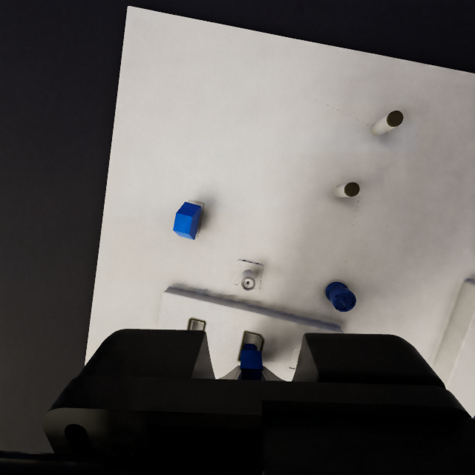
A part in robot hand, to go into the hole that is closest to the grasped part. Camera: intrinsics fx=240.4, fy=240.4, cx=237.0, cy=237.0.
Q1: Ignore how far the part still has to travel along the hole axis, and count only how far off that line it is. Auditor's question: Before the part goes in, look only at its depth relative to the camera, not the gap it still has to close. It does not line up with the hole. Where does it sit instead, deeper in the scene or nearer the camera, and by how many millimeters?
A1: Deeper in the scene, 4.7 mm

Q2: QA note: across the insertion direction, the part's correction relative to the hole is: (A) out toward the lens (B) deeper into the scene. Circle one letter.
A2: A

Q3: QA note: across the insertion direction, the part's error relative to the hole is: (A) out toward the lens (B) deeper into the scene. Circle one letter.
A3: B

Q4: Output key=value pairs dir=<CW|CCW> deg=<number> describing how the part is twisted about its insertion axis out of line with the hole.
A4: dir=CCW deg=11.5

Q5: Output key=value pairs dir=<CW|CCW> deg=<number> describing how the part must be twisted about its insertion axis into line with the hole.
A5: dir=CW deg=11.5
